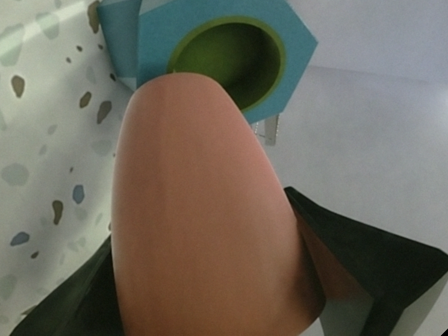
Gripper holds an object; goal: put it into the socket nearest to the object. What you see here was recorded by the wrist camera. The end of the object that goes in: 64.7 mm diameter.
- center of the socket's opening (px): (229, 74)
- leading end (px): (177, 105)
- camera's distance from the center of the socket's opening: 13.1 cm
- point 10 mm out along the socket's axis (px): (234, 85)
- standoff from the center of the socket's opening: 1.36 cm
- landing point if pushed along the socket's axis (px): (174, 89)

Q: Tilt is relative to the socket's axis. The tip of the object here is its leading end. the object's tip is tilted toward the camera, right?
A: yes

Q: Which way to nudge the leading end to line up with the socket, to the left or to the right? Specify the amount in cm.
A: right, 3.29 cm

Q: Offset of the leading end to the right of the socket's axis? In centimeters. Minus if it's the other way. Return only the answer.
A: -3.29
